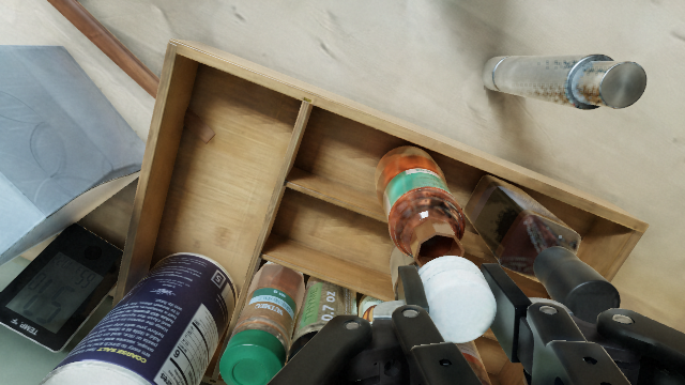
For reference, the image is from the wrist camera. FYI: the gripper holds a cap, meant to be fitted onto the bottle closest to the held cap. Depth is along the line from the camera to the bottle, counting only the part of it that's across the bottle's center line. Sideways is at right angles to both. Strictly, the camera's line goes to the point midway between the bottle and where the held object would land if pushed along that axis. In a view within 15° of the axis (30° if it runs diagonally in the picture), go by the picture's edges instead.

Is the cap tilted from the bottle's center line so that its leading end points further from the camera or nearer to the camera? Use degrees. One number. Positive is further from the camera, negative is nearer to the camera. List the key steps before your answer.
If it were straight, the cap would be seen about 34° from end-on
It's seen about 33° from end-on
Its back end leans 34 - 33 = 1° nearer to the camera, so its leading end points further from the camera
Final answer: +1
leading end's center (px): (448, 286)
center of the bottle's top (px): (439, 254)
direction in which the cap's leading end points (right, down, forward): [0.03, -0.30, 0.95]
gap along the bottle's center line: 27.2 mm
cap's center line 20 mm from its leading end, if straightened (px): (460, 315)
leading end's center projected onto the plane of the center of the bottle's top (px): (435, 256)
